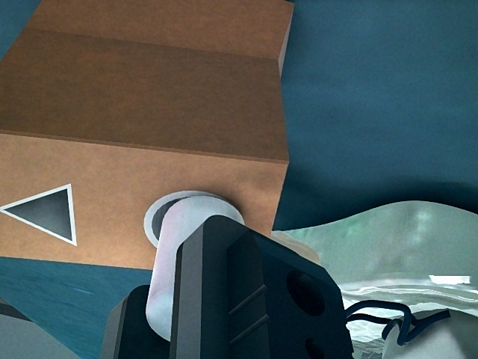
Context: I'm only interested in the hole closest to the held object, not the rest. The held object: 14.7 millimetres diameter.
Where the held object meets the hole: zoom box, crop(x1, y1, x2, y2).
crop(110, 120, 300, 310)
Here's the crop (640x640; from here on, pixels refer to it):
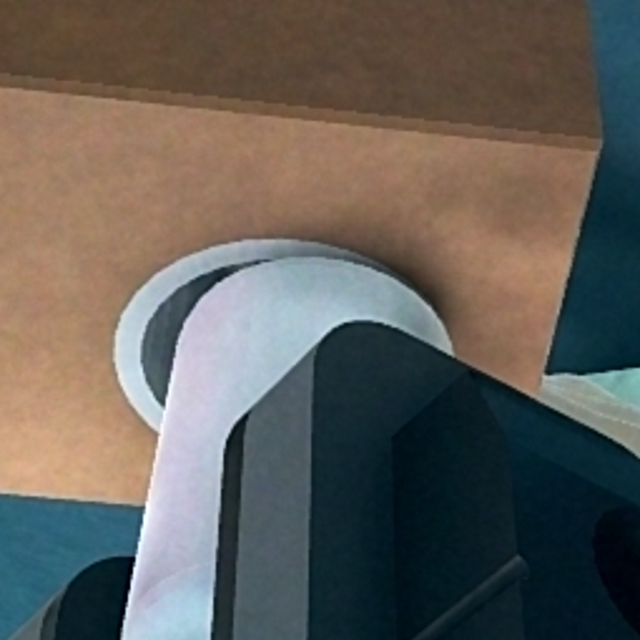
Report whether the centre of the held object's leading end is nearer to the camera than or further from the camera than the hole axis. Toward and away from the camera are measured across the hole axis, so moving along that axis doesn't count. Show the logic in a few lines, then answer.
Leading end at [317, 348], hole at [284, 365]
Gap along the axis ≈ 0.7 mm
Pushed straight in, it lands at [318, 339]
Its miss has a component of 28.3 px nearer to the camera
Scale that way ≈ 12.9 px/mm
Offset = 28.3 / 12.9 = 2.2 mm
Answer: Nearer
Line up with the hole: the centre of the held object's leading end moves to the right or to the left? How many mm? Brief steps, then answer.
Leading end at [317, 348], hole at [284, 365]
Gap along the axis ≈ 0.7 mm
Pushed straight in, it lands at [318, 339]
Its miss has a component of 31.6 px to the right
Scale that way ≈ 18.42 px/mm
Offset = 31.6 / 18.42 = 1.7 mm
Answer: Left, 1.7 mm
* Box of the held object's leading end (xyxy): [179, 245, 455, 441]
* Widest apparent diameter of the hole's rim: 286 px
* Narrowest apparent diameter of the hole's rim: 198 px
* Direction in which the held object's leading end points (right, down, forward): [0.03, -0.65, 0.76]
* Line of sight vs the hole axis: 46°
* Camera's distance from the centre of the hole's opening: 9.9 cm
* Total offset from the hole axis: 2.8 mm
